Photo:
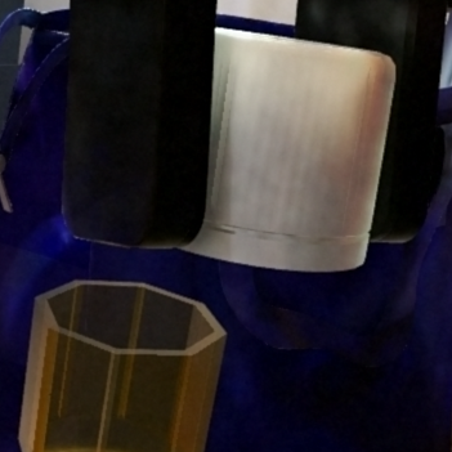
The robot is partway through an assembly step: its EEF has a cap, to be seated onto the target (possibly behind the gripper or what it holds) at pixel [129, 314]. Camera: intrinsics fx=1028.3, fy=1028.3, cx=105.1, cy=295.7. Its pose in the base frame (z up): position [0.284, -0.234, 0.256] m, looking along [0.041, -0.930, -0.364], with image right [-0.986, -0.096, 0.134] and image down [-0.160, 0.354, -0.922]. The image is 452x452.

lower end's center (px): [245, 237]
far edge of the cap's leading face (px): [244, 215]
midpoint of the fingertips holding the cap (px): [243, 243]
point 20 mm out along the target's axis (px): [153, 166]
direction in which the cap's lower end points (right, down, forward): [-0.14, 0.95, 0.28]
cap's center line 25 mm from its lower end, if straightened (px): [283, 40]
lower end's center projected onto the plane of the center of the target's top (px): [228, 321]
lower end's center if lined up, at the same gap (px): [143, 228]
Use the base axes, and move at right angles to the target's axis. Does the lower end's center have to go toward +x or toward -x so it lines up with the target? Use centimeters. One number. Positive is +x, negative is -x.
1.31
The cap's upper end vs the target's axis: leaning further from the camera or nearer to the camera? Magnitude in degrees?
further, 5 degrees
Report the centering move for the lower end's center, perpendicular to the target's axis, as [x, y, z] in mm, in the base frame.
[13.1, 3.3, 0.0]
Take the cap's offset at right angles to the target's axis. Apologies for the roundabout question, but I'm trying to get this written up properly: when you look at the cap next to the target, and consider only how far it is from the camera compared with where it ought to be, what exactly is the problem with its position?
It's too far from the camera
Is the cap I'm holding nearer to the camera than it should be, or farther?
It's farther than it should be.
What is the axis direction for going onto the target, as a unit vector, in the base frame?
[0.00, 0.00, -1.00]
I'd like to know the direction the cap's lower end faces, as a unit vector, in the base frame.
[-0.01, 0.09, -1.00]
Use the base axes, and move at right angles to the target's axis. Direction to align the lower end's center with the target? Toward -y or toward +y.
+y
